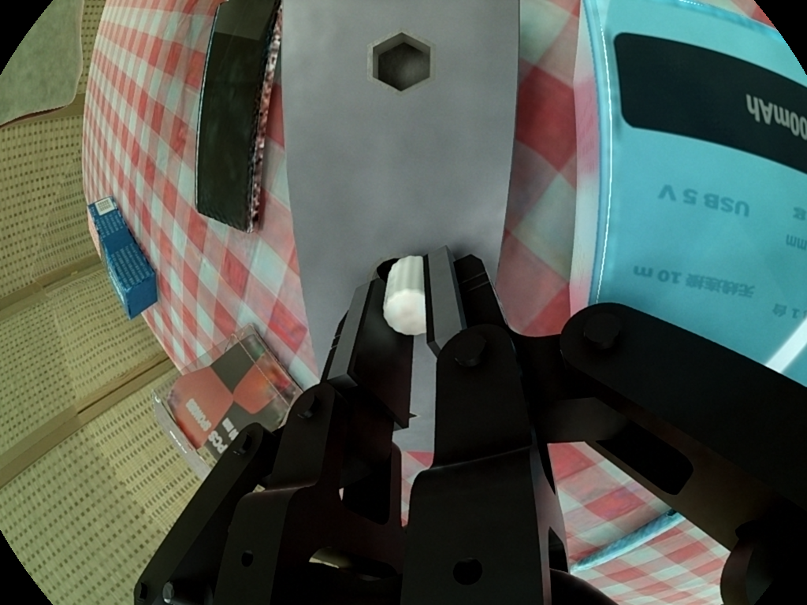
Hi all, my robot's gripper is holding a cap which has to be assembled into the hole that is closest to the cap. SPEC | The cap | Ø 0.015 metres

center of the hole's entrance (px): [399, 283]
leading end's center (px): [414, 277]
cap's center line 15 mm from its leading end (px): [412, 306]
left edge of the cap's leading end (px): [389, 274]
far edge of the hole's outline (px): [397, 306]
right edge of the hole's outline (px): [427, 285]
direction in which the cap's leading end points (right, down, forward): [0.06, -0.57, 0.82]
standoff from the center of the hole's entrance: 2.6 mm
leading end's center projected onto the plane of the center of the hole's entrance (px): [414, 273]
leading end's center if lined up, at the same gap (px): [398, 287]
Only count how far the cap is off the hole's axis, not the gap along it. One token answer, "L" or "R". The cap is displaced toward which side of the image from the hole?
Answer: R
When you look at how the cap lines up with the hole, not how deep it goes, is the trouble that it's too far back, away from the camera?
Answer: No
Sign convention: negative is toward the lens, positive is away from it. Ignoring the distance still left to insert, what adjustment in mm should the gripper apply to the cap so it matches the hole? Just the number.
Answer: 3.9
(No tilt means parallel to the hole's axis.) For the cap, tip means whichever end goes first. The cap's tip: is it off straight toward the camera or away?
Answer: Toward, by 3.2°.
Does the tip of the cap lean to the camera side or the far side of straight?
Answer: It leans to the camera side, by 3.2°.
